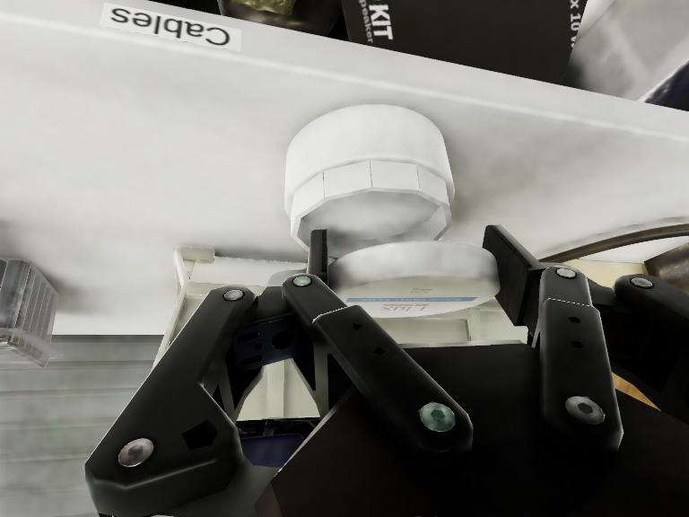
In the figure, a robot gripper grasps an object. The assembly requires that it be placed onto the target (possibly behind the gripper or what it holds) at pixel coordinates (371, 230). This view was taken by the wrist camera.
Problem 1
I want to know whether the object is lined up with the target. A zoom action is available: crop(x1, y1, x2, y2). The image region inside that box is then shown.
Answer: crop(240, 20, 650, 430)
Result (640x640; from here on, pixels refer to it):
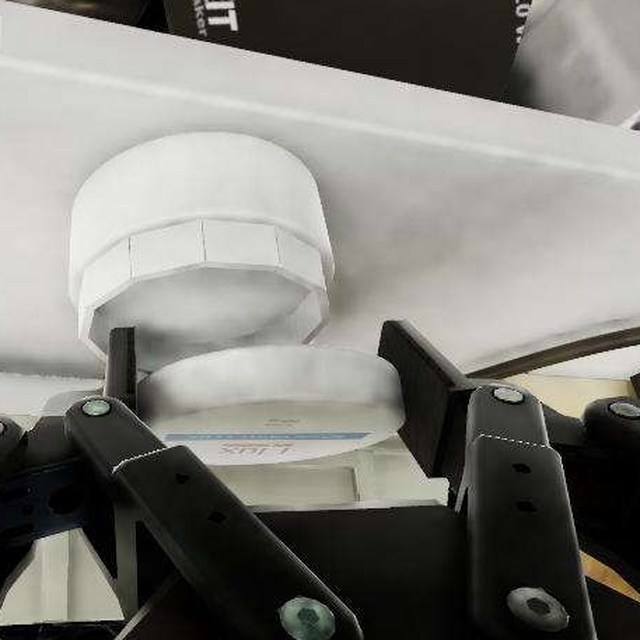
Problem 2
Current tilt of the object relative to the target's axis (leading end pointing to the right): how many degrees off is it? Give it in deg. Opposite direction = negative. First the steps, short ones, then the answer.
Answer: Leading end at [261, 389]
10 mm back along its center line: [265, 429]
If it were straight, that would be at [266, 428]
The difference has a component of 1.2 px to the left
At about 4.21 px/mm, that's 1.2 / 4.21 = 0.3 mm
Its rear end leans asin(0.3 / 10) = 2° that way, so its leading end points to the right
Final answer: 2
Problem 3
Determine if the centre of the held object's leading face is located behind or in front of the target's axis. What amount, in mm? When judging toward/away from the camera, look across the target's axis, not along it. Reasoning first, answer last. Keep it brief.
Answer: Leading end at [261, 389], target at [204, 329]
Gap along the axis ≈ 9.6 mm
Pushed straight on, it lands at [257, 354]
Its miss has a component of 30.1 px away from the viewer
Scale that way ≈ 1.74 px/mm
Offset = 30.1 / 1.74 = 17.3 mm
Final answer: Behind, 17.3 mm
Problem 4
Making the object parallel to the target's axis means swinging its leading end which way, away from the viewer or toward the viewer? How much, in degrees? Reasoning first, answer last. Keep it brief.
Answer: If it were straight, the object would be seen about 70° from end-on
It's seen about 73° from end-on
Its rear end leans 73 - 70 = 3° away from the viewer, so its leading end points toward the viewer
Final answer: Away, 3°
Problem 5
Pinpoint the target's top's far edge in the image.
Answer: [213, 375]
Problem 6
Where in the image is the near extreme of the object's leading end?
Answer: [261, 342]
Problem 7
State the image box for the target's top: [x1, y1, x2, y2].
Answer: [80, 262, 331, 376]
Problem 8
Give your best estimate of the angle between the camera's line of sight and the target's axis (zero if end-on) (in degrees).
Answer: 64°
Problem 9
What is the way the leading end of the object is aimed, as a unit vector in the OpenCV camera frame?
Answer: [-0.04, -0.94, 0.33]
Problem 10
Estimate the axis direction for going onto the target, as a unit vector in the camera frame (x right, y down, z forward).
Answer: [-0.06, -0.92, 0.38]
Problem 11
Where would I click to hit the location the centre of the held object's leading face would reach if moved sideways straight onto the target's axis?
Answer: [208, 368]
